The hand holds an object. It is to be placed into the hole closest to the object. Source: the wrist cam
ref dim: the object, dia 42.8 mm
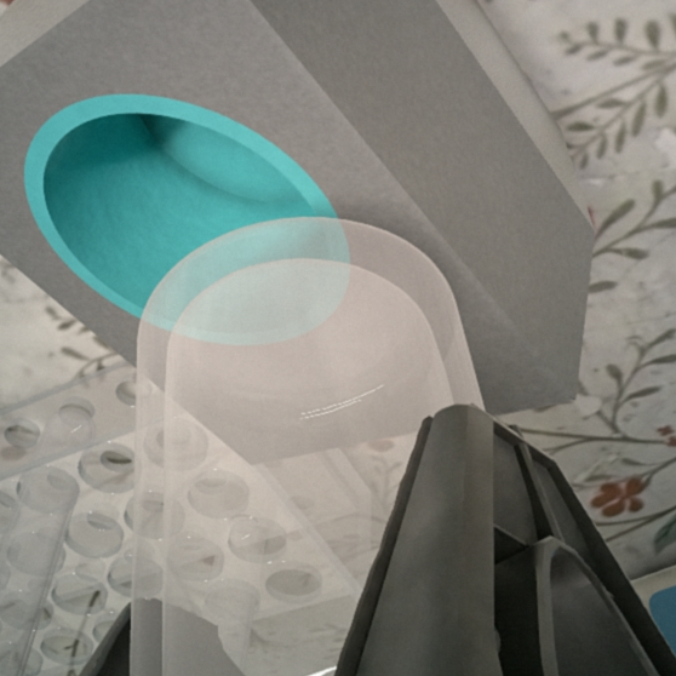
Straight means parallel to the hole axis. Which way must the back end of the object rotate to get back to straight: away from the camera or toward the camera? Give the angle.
Away from the camera, 8°
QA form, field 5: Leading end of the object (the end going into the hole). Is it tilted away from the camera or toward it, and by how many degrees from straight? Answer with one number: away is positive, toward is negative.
8°
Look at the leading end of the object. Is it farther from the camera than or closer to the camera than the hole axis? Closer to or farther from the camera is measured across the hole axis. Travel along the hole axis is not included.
closer
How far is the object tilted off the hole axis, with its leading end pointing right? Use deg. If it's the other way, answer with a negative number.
-19
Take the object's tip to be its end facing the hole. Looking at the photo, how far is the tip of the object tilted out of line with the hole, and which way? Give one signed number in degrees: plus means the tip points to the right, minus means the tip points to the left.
-19°
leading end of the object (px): (296, 316)
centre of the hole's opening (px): (184, 235)
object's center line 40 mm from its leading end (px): (329, 591)
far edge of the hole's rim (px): (158, 316)
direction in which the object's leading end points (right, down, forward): [-0.10, -0.76, 0.64]
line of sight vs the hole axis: 51°
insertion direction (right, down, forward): [0.26, -0.75, 0.61]
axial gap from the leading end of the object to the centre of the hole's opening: 11.1 mm
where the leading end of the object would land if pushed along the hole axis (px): (317, 259)
